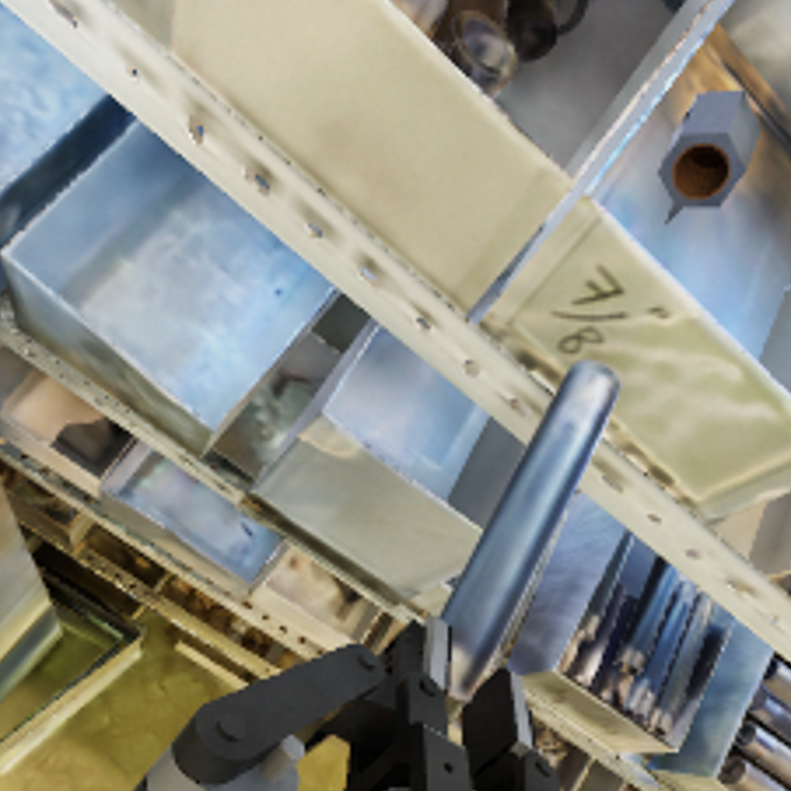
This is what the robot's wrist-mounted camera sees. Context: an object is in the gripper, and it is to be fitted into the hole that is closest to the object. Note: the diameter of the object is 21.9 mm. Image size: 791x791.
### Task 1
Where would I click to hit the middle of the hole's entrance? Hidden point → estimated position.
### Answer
(700, 172)
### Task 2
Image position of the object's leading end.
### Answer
(595, 379)
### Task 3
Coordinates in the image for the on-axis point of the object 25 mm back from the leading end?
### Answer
(567, 434)
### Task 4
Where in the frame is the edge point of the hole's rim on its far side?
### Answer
(690, 196)
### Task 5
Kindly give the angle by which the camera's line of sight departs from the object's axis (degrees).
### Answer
55.1 deg
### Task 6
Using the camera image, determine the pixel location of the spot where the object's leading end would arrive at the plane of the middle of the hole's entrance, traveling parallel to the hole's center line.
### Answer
(687, 151)
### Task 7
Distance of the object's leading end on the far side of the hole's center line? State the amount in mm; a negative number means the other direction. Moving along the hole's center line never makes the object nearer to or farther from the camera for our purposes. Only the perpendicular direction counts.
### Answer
-7.0
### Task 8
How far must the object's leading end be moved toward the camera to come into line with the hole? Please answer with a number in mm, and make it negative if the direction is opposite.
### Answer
-7.0
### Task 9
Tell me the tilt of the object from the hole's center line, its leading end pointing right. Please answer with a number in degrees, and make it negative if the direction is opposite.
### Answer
4.1
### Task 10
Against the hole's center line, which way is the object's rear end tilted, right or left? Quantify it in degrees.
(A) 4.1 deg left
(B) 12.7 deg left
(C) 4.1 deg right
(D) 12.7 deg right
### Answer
A
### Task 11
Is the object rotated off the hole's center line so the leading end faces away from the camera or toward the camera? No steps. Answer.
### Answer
toward
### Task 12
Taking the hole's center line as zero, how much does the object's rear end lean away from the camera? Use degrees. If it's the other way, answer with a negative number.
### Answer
8.4
